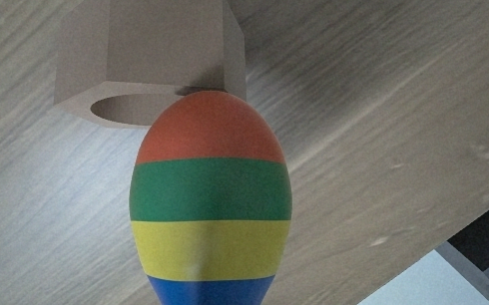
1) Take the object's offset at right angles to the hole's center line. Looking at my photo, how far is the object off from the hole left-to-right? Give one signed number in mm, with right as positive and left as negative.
+22 mm

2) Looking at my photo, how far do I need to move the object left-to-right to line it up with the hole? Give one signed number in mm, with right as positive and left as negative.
-22 mm

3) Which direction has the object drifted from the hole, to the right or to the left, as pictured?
It has drifted to the right.

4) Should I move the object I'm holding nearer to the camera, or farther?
I should move it farther.
